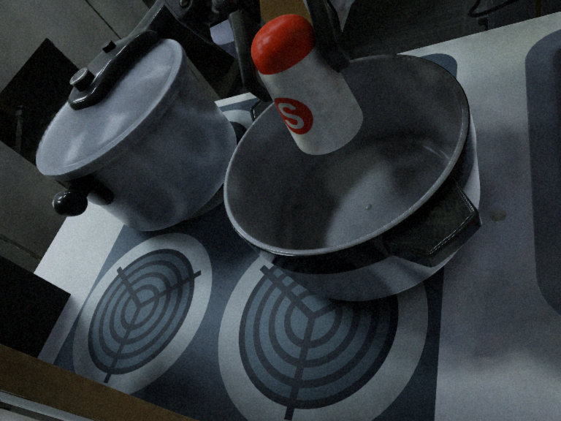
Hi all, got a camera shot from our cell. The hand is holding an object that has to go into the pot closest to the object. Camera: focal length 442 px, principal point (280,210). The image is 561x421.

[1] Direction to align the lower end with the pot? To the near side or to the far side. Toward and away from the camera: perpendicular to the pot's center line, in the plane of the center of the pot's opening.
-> Near side

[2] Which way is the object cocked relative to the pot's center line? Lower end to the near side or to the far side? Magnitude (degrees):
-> 4.1° to the near side

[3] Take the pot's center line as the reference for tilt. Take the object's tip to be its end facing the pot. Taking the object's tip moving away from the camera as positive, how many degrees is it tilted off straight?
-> -4.1°
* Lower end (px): (330,131)
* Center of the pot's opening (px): (330,142)
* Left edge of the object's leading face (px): (300,149)
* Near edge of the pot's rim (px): (379,227)
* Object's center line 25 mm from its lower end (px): (308,90)
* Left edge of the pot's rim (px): (228,203)
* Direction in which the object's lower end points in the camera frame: [0.48, 0.61, 0.63]
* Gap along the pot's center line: 2.2 mm
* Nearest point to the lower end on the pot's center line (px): (329,139)
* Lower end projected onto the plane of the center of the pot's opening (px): (332,134)
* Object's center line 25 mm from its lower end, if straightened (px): (308,92)
